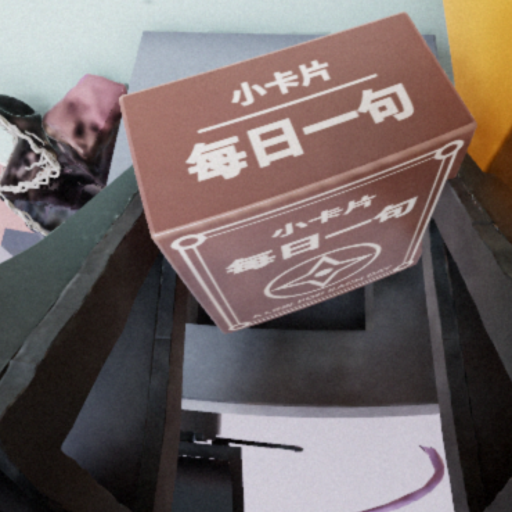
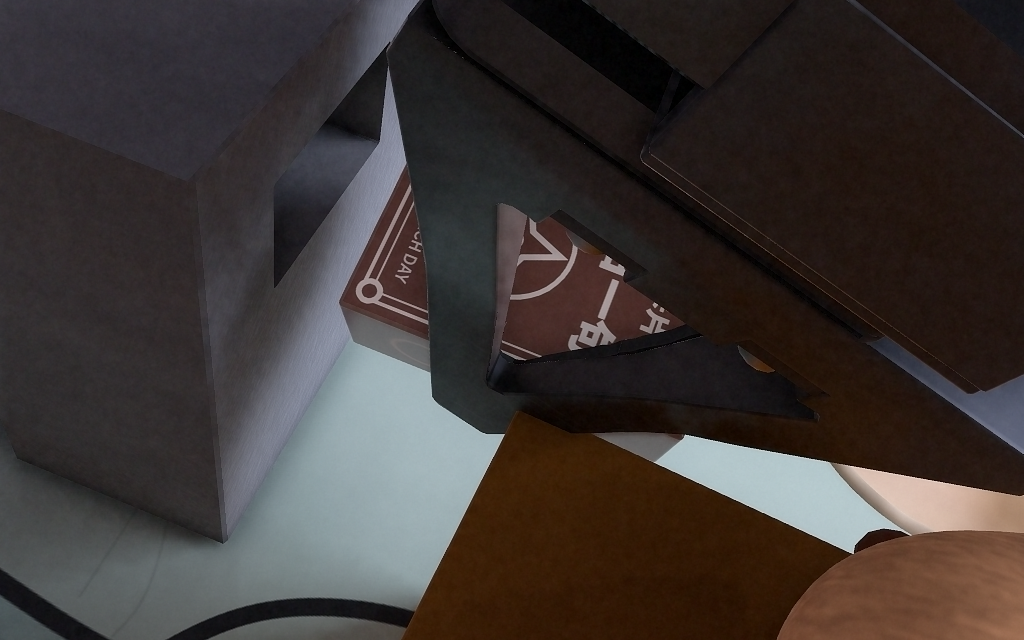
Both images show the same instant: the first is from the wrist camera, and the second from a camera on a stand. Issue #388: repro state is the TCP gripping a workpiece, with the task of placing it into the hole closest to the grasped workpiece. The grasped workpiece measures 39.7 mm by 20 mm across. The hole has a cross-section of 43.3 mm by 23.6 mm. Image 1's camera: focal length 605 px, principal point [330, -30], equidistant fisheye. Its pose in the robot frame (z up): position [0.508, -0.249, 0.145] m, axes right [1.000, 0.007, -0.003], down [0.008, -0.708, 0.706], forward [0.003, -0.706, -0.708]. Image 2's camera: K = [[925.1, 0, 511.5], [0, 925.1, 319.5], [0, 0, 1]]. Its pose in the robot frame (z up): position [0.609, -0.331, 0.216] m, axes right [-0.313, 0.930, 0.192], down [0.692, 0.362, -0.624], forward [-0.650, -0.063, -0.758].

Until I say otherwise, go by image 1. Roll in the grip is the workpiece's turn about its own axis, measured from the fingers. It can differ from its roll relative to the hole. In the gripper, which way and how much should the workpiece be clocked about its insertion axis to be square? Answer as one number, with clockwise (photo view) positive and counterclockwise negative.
20°
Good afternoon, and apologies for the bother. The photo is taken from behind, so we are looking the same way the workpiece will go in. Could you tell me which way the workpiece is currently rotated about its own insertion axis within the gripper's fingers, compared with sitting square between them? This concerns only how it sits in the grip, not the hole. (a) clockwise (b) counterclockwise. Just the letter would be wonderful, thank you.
b
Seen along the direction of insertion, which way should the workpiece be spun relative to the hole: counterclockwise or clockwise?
It should be spun clockwise.
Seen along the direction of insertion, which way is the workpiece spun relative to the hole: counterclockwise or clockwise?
It's spun counterclockwise.
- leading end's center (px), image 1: [304, 257]
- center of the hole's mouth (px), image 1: [272, 277]
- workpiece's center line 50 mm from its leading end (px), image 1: [294, 133]
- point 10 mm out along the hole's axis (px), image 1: [268, 264]
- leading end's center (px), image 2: [395, 218]
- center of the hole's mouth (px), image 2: [334, 160]
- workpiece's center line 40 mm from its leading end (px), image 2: [621, 306]
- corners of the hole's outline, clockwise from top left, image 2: [391, 39], [379, 142], [273, 289], [273, 185]
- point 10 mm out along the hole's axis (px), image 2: [388, 181]
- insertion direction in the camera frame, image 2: [-0.93, -0.36, 0.06]
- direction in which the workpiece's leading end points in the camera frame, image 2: [-0.93, -0.37, 0.07]
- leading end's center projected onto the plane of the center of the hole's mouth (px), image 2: [314, 187]
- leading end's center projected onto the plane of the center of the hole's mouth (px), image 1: [306, 277]
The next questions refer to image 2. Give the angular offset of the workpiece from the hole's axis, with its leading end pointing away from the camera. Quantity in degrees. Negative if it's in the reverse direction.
0
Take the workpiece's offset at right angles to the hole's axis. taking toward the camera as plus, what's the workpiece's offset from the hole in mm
+5.0 mm
